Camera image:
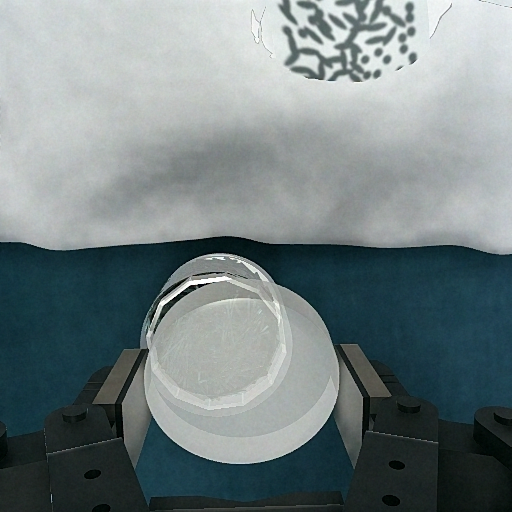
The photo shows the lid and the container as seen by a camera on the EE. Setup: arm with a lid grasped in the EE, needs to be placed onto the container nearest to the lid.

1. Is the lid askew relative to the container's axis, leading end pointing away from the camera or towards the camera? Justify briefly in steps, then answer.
If it were straight, the lid would be seen about 22° from end-on
It's seen about 32° from end-on
Its back end leans 32 - 22 = 10° away from the camera, so its leading end points towards the camera
Answer: towards
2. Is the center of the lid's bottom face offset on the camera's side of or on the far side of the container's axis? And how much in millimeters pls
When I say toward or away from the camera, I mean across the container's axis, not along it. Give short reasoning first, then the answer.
Leading end at (242, 362), container at (216, 344)
Gap along the axis ≈ 23.4 mm
Pushed straight on, it lands at (241, 336)
Its miss has a component of 9.8 px towards the camera
Scale that way ≈ 2.81 px/mm
Offset = 9.8 / 2.81 = 3.5 mm
Answer: camera's side, 3.5 mm
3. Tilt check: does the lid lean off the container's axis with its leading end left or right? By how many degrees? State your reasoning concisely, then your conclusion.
Leading end at (242, 362)
10 mm back along its center line: (242, 382)
If it were straight, that would be at (242, 376)
The difference has a component of 0.8 px right
At about 3.61 px/mm, that's 0.8 / 3.61 = 0.2 mm
Its back end leans asin(0.2 / 10) = 1° that way, so its leading end points left
Answer: left, 1°
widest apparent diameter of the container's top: 139 px
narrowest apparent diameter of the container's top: 129 px
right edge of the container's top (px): (286, 348)
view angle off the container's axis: 20°
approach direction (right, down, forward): [-0.03, -0.18, 0.98]
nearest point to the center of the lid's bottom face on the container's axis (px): (213, 372)
